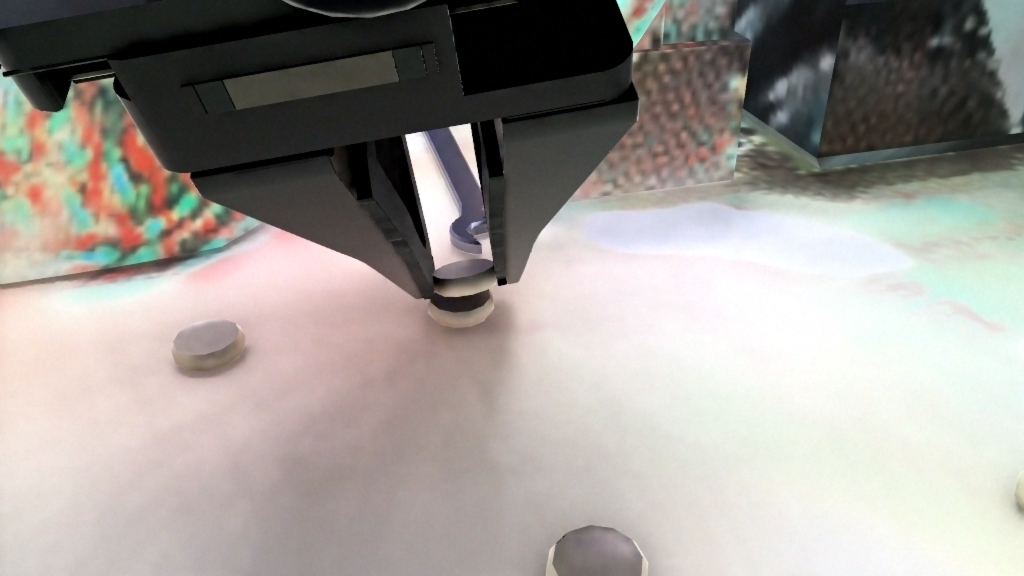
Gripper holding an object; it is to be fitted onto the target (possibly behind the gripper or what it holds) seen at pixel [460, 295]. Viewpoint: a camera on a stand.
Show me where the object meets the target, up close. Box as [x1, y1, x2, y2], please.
[360, 200, 510, 350]
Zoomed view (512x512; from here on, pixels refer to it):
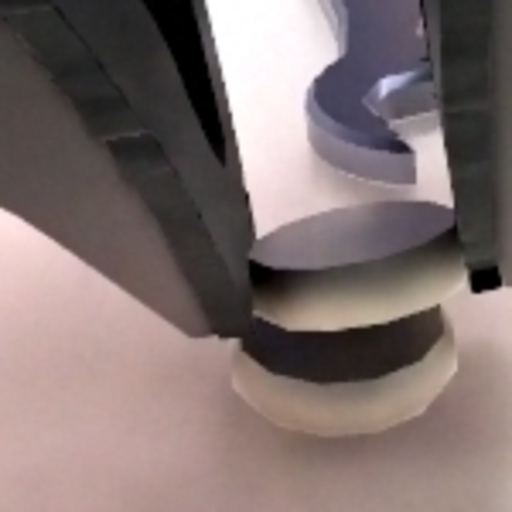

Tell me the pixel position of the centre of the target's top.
(341, 326)

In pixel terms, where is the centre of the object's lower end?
(364, 294)

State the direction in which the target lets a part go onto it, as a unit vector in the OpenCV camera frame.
[0.02, 0.85, 0.53]

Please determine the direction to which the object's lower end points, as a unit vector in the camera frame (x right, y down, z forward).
[0.16, 0.94, 0.30]

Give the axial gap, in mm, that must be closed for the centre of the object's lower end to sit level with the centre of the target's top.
3.6 mm

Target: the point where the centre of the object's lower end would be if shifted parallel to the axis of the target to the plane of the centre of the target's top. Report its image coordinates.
(367, 338)

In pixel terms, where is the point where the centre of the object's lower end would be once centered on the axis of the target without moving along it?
(338, 283)

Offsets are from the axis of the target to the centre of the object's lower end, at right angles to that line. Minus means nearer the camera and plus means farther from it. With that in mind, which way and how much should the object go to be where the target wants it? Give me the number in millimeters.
+1.8 mm

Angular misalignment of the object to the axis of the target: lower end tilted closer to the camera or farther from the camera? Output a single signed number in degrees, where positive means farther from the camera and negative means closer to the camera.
-14

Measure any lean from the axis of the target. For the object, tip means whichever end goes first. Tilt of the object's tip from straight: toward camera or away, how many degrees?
Toward, 14°

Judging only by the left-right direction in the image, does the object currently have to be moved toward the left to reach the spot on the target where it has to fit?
Yes
